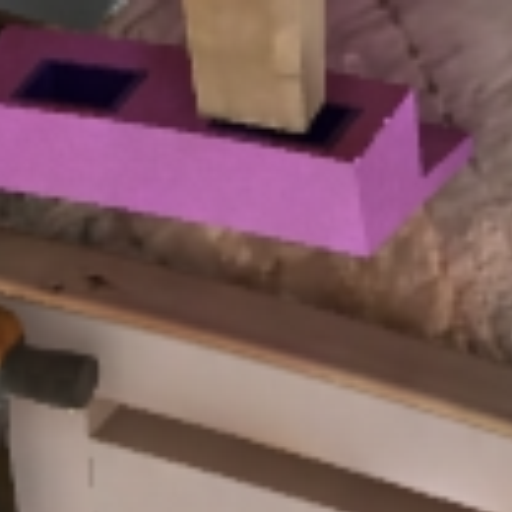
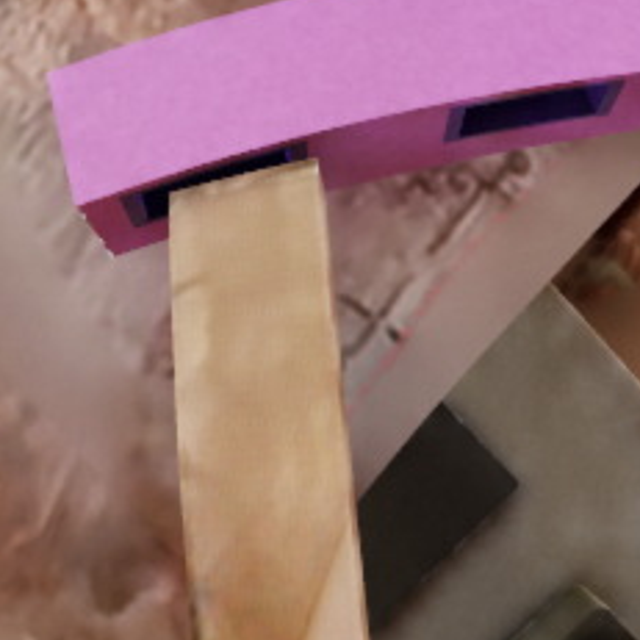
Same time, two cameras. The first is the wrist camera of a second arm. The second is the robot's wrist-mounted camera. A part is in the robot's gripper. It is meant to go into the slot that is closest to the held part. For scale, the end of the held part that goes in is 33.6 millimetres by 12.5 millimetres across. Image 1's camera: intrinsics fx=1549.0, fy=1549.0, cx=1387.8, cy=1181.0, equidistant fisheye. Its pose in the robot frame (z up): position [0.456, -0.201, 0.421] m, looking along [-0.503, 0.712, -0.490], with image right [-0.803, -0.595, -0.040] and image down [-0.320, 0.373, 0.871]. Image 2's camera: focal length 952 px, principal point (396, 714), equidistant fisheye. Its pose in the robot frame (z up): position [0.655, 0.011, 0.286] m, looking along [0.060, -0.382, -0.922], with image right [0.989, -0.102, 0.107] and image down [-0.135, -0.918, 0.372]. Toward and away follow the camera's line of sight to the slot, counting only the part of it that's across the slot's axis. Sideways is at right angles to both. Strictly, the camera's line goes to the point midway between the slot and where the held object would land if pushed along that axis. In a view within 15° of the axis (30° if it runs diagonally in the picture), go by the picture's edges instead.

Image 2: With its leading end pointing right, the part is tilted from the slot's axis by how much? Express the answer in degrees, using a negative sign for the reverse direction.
9.8
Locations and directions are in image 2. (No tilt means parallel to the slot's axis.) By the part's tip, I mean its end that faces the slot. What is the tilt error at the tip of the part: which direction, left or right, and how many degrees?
Right, 9.8°
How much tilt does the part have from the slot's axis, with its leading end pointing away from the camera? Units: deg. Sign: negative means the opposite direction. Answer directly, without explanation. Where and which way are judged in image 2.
7.7
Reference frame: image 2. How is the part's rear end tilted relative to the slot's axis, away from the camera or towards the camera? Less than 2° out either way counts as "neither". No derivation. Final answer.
Towards
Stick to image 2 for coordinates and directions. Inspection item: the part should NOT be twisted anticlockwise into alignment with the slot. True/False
True
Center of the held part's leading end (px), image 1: (262, 108)
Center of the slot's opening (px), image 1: (284, 117)
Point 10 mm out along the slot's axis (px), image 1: (280, 91)
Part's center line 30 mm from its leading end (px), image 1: (255, 43)
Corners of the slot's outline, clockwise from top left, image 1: (247, 90), (351, 110), (323, 145), (219, 126)
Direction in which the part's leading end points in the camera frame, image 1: [-0.54, -0.04, 0.84]
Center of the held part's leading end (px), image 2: (247, 186)
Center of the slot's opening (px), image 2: (216, 184)
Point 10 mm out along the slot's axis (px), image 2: (226, 221)
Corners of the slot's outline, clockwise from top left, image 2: (134, 195), (289, 148), (294, 176), (148, 220)
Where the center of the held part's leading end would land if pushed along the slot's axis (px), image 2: (243, 174)
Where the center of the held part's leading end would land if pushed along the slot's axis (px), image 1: (263, 116)
